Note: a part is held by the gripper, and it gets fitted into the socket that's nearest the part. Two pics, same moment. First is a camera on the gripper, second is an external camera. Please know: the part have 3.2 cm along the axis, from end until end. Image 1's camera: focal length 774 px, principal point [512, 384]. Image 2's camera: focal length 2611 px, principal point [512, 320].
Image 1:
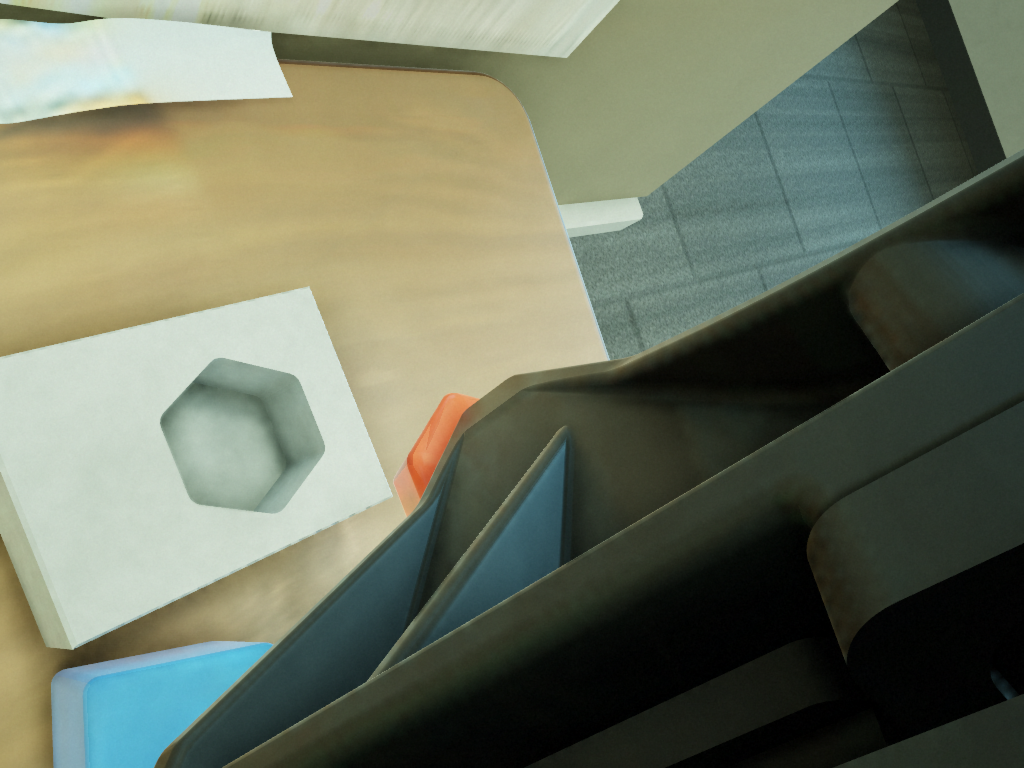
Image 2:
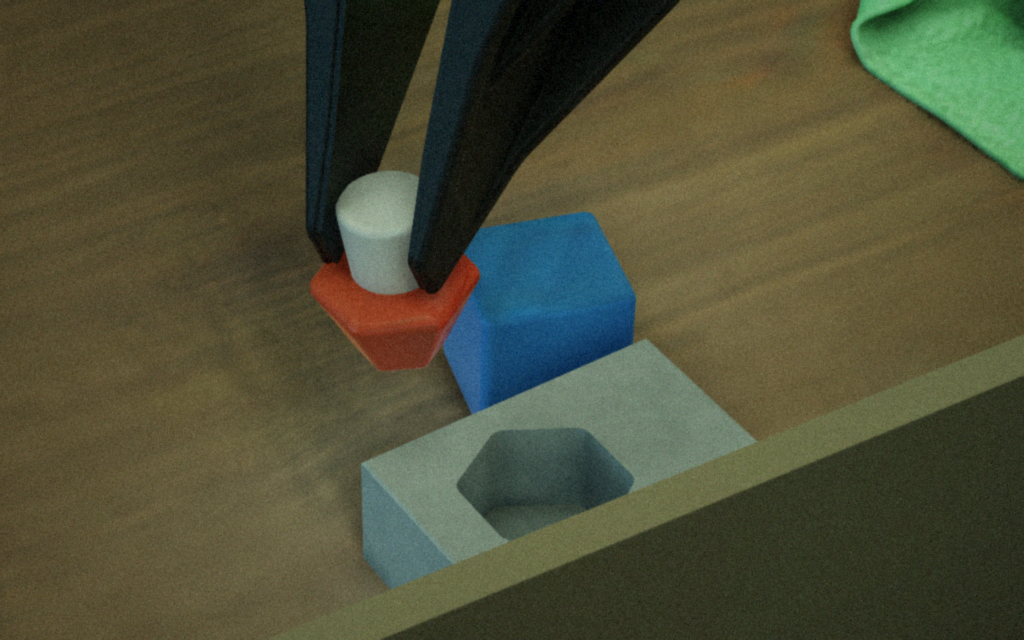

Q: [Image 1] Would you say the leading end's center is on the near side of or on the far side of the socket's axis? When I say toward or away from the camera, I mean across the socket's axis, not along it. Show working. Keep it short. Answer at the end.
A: Image 1: leading end at [428, 487], socket at [247, 435]
Image 2: leading end at [401, 344], socket at [545, 482]
Let g be the gap along the axis, d the offset away from image 1's camera, and s the offset downward in image 1
s ≈ 20.3 mm
In image 1 it looks 22.5 mm out along the axis: 0.39 g + 0.91 d - 0.15 s = 22.5
In image 2 it looks 22.8 mm out along the axis: 0.72 g - 0.39 d + 0.58 s = 22.8
Solving: g = 24.8 mm, d = 17.5 mm
Final answer: far side
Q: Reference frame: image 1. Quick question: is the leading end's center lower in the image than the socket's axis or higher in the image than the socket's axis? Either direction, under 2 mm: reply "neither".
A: lower
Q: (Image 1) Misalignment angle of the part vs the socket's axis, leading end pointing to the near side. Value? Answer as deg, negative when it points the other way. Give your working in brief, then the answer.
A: If it were straight, the part would be seen about 33° from end-on
It's seen about 38° from end-on
Its rear end leans 38 - 33 = 5° to the far side, so its leading end points to the near side
Final answer: +5
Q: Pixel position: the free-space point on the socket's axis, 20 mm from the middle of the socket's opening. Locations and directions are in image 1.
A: [291, 413]
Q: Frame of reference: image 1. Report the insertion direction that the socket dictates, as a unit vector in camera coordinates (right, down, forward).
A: [-0.62, 0.24, 0.75]
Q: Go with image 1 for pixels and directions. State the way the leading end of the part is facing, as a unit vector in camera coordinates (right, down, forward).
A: [-0.67, 0.24, 0.70]
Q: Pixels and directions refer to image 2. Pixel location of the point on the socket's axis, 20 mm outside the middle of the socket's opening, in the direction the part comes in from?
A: [548, 398]
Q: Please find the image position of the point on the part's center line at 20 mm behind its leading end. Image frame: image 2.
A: [392, 256]
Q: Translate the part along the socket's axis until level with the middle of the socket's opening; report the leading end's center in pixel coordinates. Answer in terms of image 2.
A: [402, 449]
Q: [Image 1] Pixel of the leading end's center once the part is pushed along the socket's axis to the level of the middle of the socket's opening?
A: [361, 504]
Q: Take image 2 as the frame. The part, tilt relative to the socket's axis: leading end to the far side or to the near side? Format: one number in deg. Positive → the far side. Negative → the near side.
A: +2
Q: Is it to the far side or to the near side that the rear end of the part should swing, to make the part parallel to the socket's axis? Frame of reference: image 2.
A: far side
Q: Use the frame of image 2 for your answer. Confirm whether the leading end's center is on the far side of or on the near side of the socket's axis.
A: far side
